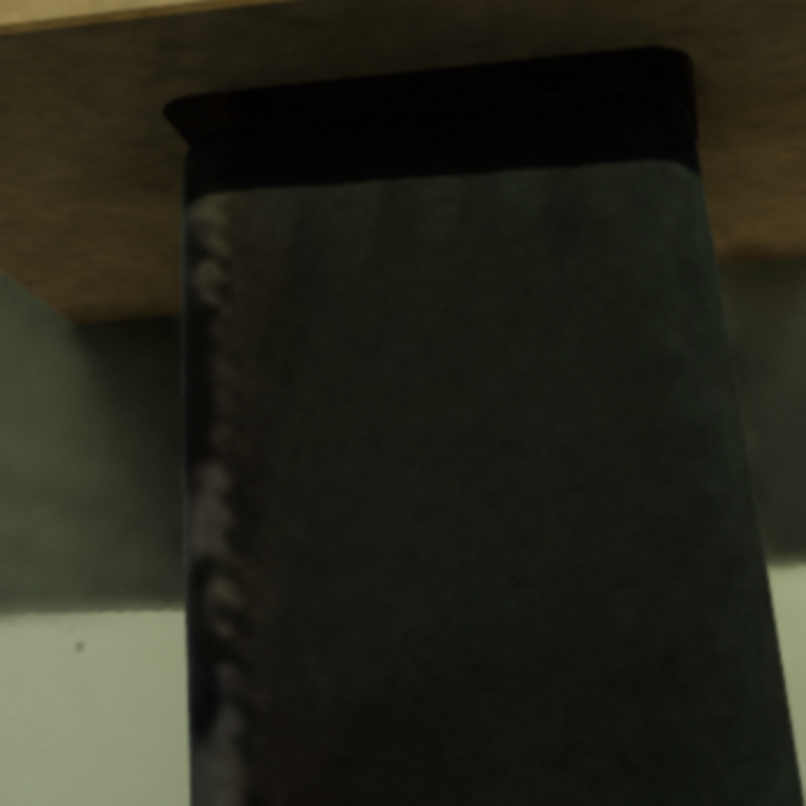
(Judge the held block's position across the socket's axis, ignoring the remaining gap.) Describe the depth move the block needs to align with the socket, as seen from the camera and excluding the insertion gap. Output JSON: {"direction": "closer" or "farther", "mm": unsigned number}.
{"direction": "closer", "mm": 3.7}
